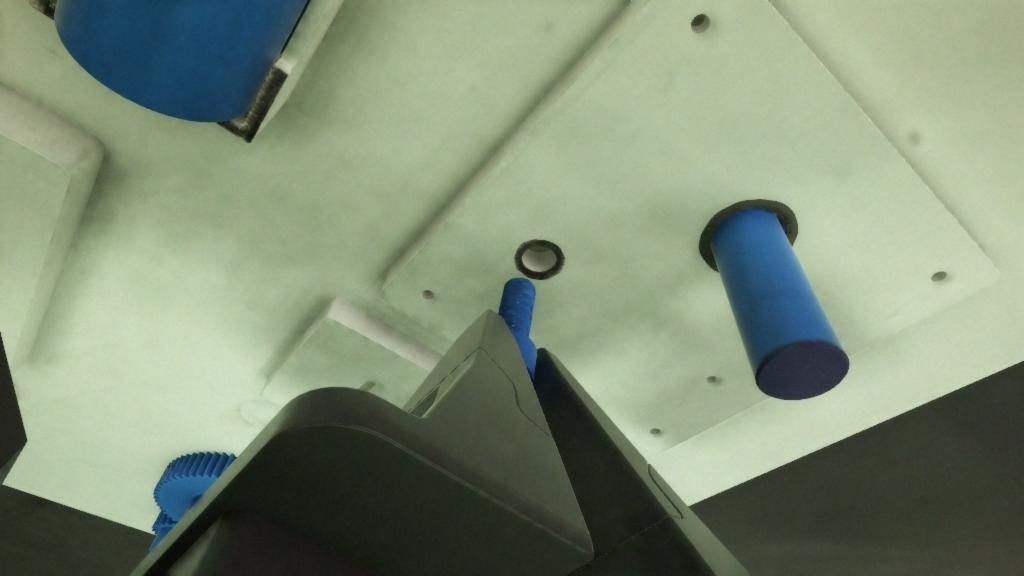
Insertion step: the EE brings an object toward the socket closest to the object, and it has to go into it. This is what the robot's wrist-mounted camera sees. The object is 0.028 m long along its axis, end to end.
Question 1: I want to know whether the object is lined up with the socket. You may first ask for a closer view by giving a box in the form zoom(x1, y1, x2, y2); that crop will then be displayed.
zoom(440, 190, 610, 360)
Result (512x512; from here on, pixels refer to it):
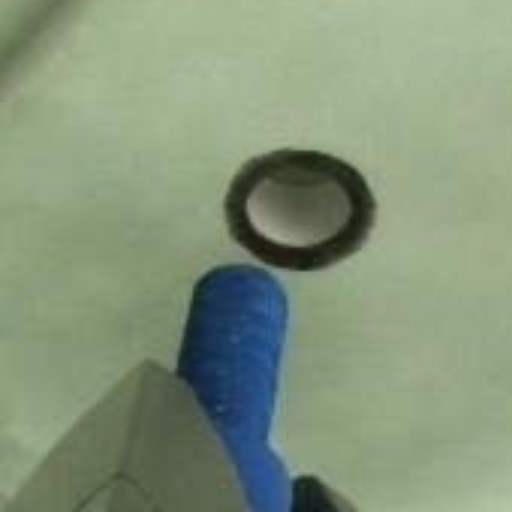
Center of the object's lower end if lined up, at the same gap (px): (296, 272)
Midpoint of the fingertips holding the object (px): (224, 464)
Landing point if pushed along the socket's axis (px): (245, 239)
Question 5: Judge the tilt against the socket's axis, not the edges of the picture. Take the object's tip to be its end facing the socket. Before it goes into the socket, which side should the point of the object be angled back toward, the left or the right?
It should be angled back toward the left.
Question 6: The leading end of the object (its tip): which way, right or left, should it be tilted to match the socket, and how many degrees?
Left, 4.3°
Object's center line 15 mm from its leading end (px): (216, 430)
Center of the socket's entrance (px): (298, 211)
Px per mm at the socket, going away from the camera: 9.4
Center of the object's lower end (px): (240, 301)
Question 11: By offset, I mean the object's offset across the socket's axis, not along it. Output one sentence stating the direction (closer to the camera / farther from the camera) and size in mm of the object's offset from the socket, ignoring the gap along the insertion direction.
The object is 3 mm farther from the camera.
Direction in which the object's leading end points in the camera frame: [0.13, -0.64, 0.76]
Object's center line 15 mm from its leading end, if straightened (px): (230, 435)
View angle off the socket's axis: 38.7°
